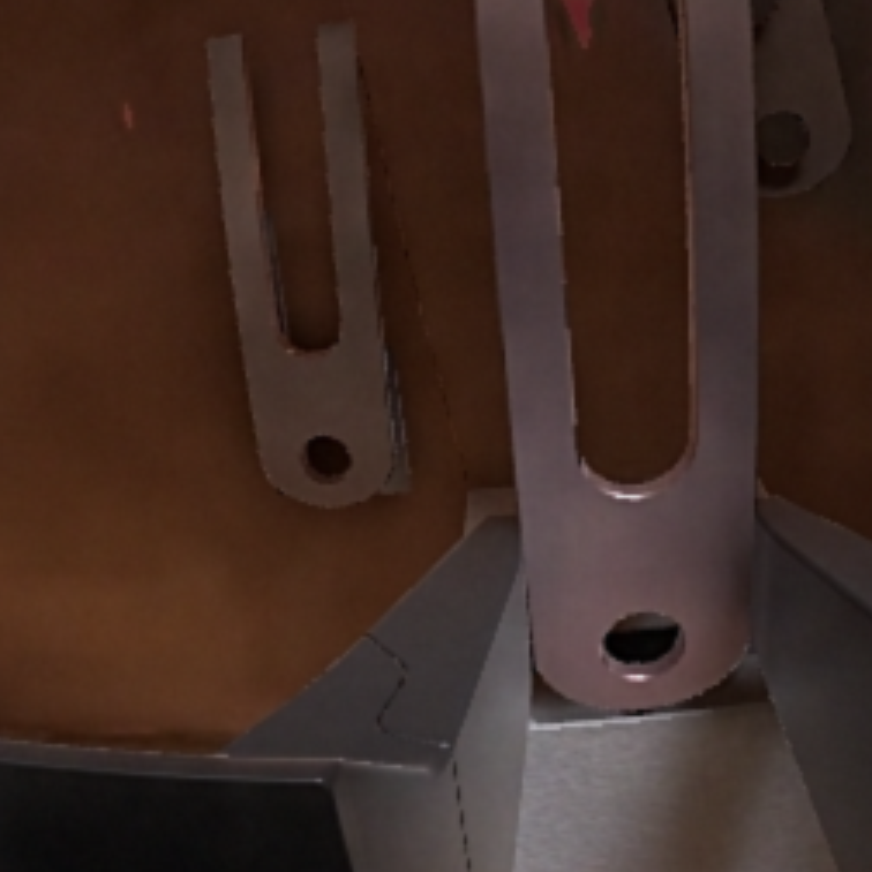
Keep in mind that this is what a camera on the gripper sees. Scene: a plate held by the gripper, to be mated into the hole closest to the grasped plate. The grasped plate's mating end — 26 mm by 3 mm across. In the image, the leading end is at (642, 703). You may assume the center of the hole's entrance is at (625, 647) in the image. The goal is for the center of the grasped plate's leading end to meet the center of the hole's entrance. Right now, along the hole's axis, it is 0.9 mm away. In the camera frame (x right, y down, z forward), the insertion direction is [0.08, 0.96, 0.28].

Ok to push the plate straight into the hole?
Not yet. Move the plate 1.9 mm to the left and 13.4 mm away from the viewer. Then push it straight in.
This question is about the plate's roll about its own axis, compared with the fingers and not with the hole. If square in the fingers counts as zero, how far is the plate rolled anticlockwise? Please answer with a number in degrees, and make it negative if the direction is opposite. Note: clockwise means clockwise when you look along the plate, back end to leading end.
0
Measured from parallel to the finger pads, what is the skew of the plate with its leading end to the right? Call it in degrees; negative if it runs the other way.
1
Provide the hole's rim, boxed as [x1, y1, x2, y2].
[511, 620, 743, 673]
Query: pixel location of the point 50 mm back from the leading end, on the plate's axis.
(629, 307)
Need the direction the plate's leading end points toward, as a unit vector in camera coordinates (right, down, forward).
[0.07, 0.95, 0.29]
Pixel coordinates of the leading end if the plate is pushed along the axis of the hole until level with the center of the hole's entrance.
(642, 708)
